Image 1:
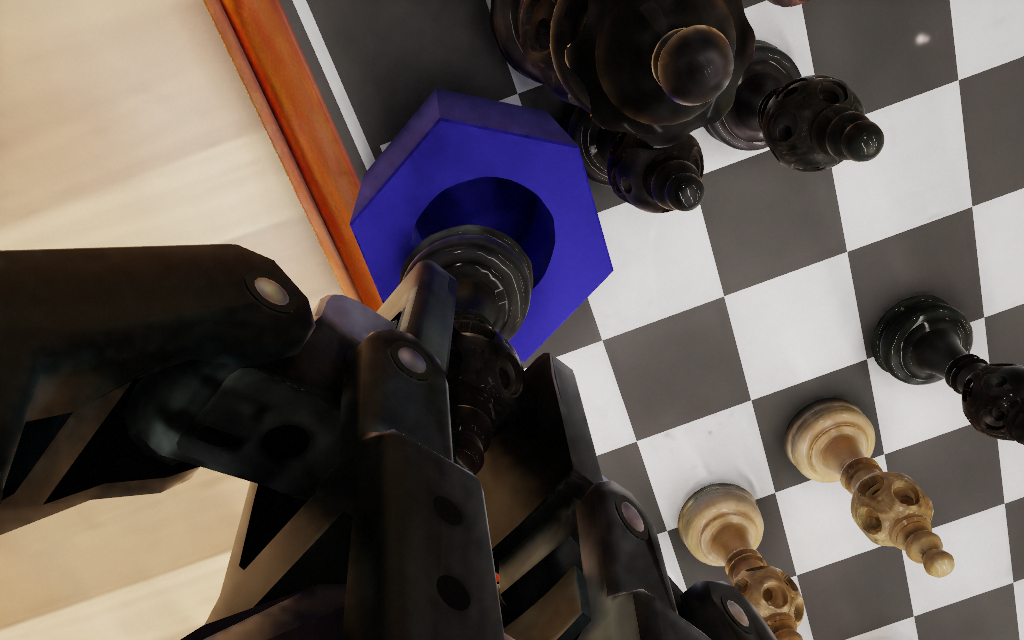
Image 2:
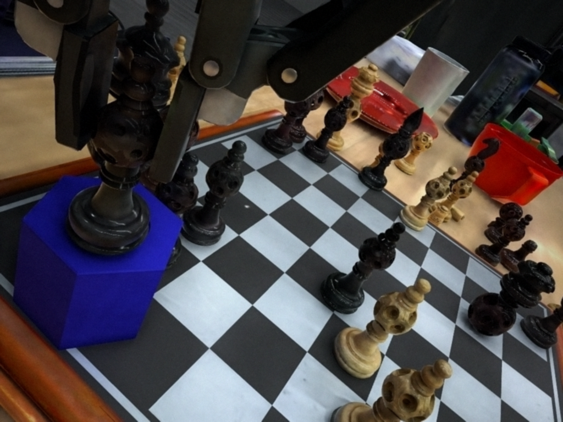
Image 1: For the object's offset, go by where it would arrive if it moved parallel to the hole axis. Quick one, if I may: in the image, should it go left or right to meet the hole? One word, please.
right

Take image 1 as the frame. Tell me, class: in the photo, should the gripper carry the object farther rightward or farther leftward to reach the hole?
It should carry it farther rightward.

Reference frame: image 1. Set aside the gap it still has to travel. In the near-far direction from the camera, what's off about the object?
It's too far from the camera.

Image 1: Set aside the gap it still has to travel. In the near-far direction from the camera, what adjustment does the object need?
Move it nearer the camera.

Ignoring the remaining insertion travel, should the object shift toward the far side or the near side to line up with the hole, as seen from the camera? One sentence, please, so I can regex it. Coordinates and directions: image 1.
It should shift toward the near side.

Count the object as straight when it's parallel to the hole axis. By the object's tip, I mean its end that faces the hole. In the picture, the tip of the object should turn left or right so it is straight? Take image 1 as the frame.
left

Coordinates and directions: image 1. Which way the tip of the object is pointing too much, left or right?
It points too much to the right.
